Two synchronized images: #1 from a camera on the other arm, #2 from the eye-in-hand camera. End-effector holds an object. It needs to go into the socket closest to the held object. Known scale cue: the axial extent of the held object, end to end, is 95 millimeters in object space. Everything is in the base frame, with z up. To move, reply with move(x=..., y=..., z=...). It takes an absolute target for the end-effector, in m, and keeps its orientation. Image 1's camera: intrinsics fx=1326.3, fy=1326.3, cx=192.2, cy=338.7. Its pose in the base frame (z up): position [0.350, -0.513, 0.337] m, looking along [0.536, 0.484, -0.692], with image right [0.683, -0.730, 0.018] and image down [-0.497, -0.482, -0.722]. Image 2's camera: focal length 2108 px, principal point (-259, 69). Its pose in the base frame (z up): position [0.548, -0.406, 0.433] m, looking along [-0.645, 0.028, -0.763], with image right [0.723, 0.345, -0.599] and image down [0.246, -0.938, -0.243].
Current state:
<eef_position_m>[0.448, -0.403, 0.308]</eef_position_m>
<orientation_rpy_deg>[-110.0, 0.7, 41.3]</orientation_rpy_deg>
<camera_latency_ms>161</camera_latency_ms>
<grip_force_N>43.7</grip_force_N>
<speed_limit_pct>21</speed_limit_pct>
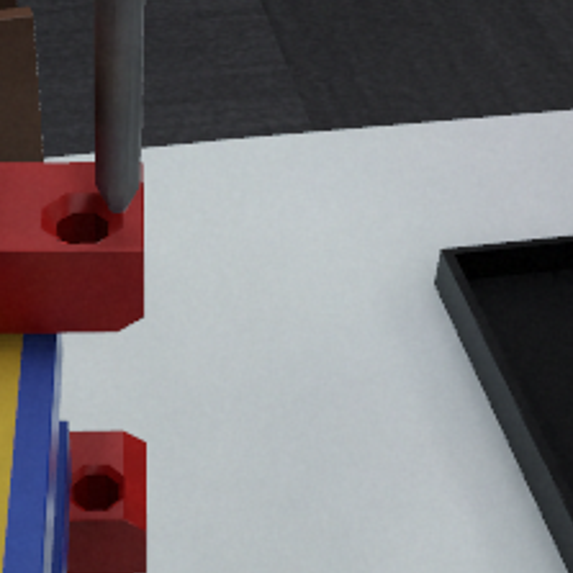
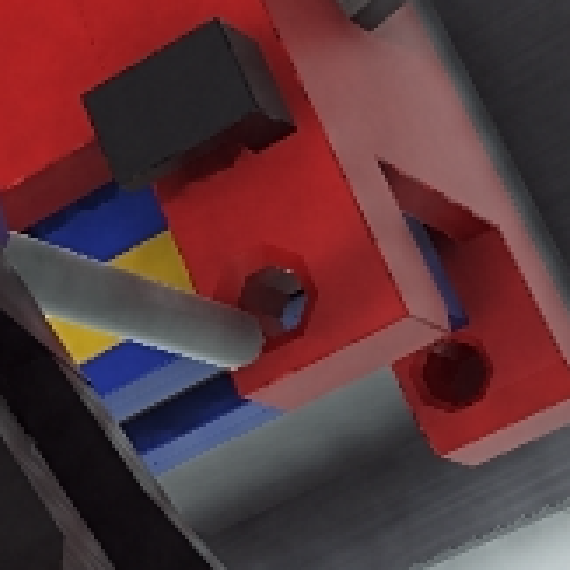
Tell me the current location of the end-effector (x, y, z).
[0.448, -0.403, 0.308]
